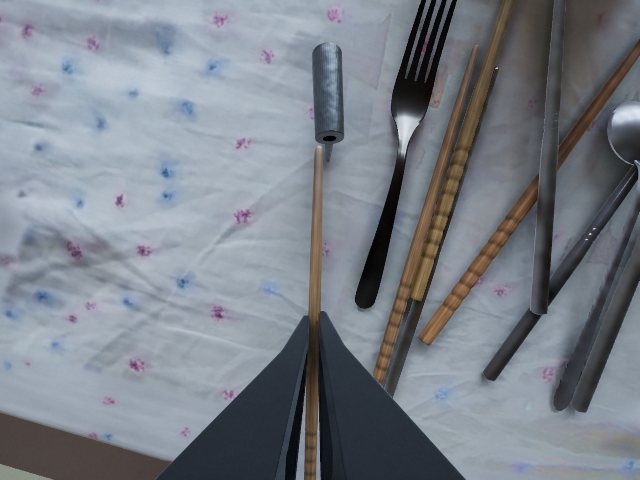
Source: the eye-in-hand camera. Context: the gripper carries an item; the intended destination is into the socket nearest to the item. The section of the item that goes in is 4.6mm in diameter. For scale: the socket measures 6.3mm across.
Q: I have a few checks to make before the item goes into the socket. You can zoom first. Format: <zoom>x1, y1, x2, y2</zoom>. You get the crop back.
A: <zoom>290, 110, 390, 210</zoom>
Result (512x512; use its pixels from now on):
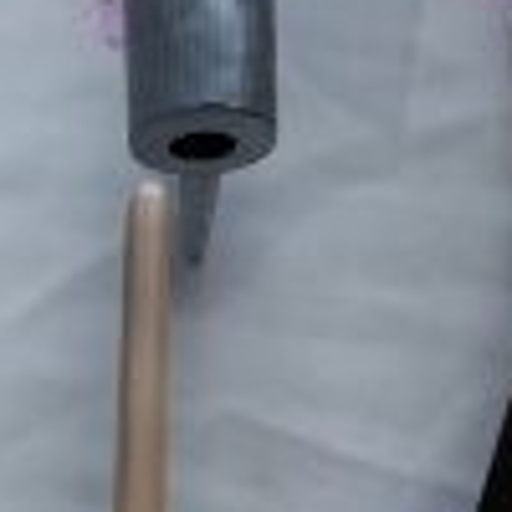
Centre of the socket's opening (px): (203, 146)
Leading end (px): (148, 186)
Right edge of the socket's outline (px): (238, 144)
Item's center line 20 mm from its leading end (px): (142, 423)
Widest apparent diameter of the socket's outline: 70 px
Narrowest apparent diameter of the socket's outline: 29 px
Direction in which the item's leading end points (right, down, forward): [0.03, -0.99, -0.16]
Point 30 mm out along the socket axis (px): (214, 479)
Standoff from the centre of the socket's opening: 5.2 mm
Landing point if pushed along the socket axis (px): (145, 124)
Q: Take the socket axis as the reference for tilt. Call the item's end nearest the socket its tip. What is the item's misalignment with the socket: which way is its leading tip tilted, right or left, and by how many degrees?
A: Right, 4 degrees
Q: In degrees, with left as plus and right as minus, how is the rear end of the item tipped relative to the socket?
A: +4°
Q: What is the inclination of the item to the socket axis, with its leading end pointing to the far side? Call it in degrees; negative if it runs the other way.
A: -4
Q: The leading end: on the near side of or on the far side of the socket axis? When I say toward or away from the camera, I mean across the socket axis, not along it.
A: Near side
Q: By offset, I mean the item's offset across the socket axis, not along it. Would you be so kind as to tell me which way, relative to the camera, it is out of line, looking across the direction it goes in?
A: Toward the camera
